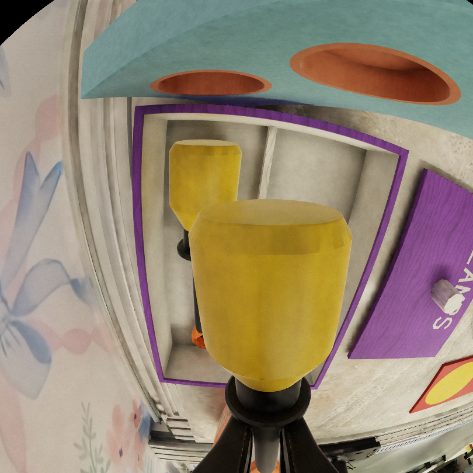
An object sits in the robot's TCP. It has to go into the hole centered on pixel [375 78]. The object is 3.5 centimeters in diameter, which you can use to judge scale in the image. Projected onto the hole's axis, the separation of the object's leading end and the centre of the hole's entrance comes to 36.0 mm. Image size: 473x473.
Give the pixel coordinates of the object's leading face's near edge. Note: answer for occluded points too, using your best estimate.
(248, 226)
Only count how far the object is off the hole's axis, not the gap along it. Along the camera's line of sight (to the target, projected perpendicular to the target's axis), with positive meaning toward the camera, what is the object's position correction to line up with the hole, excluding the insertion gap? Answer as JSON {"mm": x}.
{"mm": -16}
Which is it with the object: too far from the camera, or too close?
Too close to the camera, 16 mm.
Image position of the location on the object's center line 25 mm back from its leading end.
(269, 308)
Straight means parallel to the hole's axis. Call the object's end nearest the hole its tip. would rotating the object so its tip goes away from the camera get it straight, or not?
no
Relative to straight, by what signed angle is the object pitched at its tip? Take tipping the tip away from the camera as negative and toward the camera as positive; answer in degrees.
-3°
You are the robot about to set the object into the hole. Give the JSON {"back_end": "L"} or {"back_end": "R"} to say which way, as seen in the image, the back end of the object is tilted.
{"back_end": "R"}
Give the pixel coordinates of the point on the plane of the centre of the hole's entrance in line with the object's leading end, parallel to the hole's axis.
(284, 43)
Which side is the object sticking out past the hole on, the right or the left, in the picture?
left
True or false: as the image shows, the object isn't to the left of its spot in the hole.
False
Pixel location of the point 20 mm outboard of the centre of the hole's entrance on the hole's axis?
(367, 150)
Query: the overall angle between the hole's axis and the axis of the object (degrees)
6
